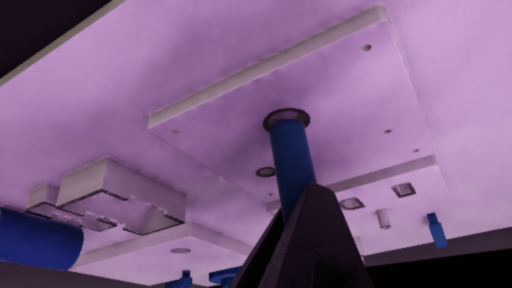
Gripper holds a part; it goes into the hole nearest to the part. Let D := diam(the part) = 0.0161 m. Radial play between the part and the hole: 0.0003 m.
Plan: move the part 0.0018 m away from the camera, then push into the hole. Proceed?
Not yet. Tilt the part's rear end 3° left, pivoting on its leading end. Then make that move, and guide it straight in.
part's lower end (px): (286, 128)
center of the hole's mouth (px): (286, 122)
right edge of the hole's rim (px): (305, 120)
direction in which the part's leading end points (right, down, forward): [-0.11, -0.83, 0.54]
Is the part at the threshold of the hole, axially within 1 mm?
no
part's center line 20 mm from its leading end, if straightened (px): (291, 168)
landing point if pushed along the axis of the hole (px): (285, 120)
